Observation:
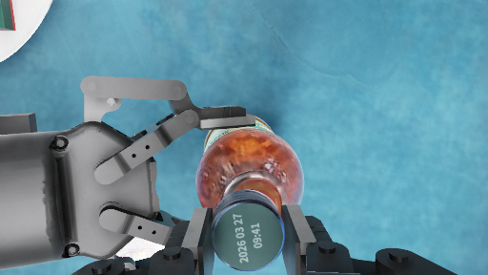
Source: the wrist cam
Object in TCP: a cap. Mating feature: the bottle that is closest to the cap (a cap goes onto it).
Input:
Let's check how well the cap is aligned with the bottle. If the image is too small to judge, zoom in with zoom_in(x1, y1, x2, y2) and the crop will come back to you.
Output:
zoom_in(140, 125, 290, 275)
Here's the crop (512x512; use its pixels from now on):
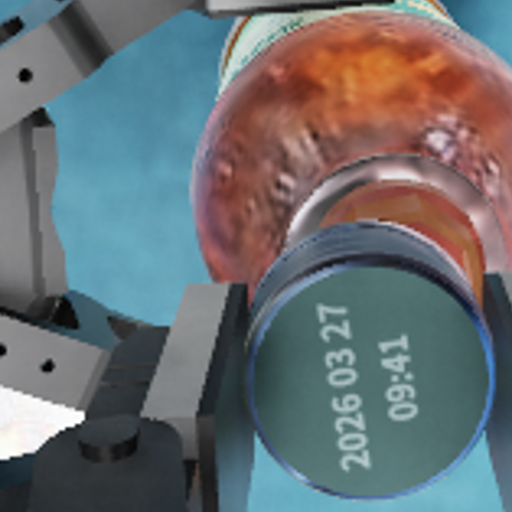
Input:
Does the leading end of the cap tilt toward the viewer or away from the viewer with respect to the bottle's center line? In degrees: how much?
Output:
1° away
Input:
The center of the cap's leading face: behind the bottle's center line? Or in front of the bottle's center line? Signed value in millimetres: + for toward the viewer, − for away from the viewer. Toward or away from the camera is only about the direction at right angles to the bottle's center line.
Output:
2.7
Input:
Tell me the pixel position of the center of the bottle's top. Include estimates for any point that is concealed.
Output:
x=404, y=292
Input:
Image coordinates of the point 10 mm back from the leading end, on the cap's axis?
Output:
x=368, y=364
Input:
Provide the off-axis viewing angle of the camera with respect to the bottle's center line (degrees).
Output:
19
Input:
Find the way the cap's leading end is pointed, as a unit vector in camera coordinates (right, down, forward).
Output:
[-0.04, -0.10, 0.99]
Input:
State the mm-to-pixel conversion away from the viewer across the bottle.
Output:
7.1
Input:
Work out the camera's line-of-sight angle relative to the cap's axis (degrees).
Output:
19
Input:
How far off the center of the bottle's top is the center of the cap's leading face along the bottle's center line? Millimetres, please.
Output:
20.7 mm
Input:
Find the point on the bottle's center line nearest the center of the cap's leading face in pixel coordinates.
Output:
x=418, y=346
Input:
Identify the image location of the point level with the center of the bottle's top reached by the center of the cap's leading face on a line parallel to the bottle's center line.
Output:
x=356, y=283
